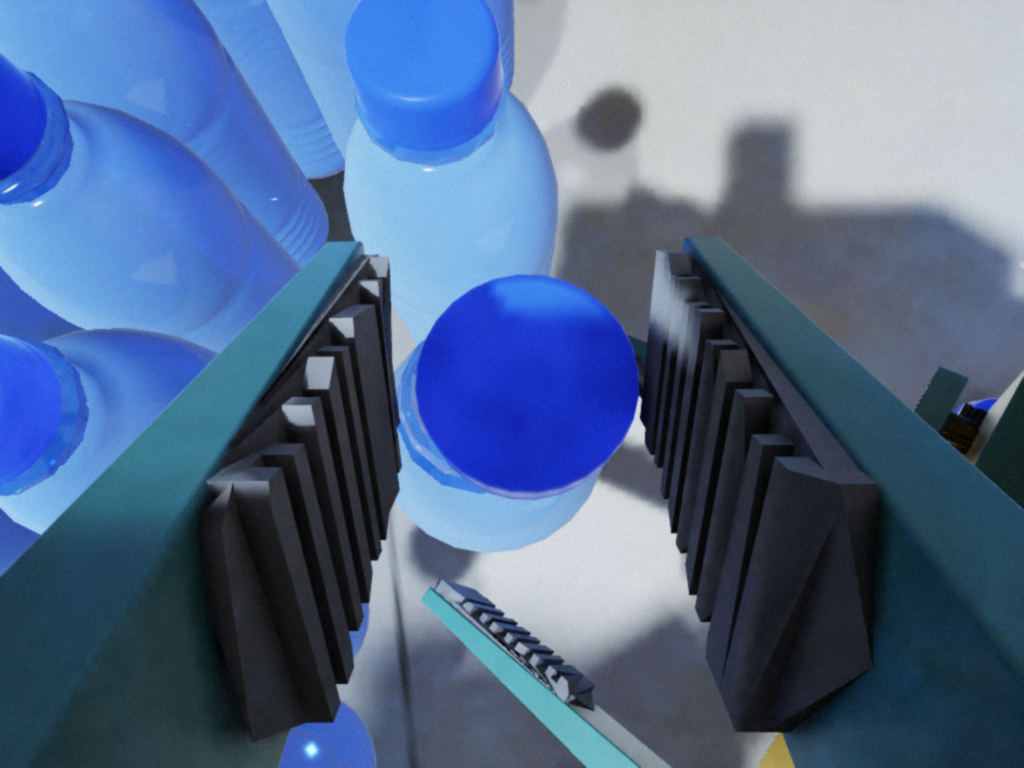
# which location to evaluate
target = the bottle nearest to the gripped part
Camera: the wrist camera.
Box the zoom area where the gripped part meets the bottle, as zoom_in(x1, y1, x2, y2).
zoom_in(320, 180, 760, 620)
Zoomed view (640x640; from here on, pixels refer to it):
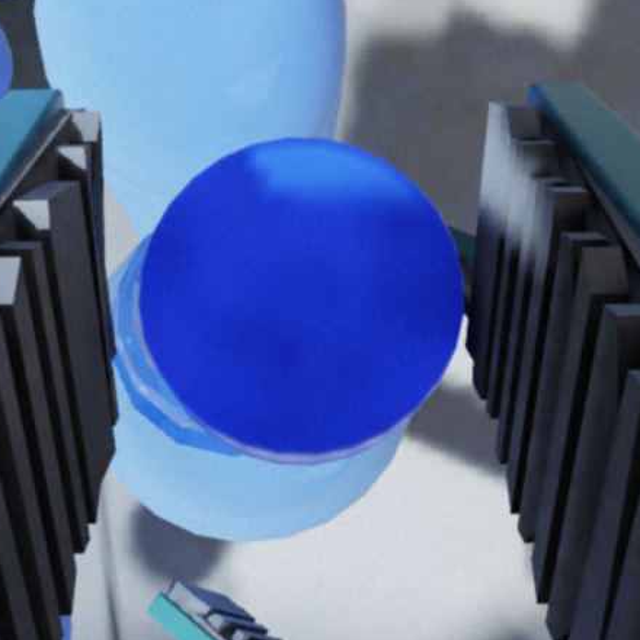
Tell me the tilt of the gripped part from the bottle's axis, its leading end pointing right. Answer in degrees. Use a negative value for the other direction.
0
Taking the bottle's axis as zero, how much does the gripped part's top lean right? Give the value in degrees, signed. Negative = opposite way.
0
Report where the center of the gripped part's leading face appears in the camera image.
[300, 316]
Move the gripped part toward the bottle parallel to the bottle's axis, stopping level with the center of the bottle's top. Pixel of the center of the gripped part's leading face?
[298, 331]
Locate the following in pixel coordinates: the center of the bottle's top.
[226, 306]
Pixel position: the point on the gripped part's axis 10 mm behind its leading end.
[300, 295]
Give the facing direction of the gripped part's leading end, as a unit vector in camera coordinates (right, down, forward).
[0.01, 0.21, 0.98]
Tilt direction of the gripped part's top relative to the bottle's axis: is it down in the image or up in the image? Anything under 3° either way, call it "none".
none
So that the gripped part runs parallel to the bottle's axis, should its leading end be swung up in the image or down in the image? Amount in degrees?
1° up
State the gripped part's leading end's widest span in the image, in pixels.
294
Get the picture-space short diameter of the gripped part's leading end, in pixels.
287
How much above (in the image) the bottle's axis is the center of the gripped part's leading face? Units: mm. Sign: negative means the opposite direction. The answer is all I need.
-3
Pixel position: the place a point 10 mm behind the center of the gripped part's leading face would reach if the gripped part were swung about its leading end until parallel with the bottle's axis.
[301, 296]
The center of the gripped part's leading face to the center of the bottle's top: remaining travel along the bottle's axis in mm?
Hard to tell from nearly end-on: roughly 8 to 19 mm. A look from the side would help.
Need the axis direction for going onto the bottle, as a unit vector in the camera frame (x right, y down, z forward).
[0.01, 0.19, 0.98]
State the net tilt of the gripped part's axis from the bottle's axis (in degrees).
1
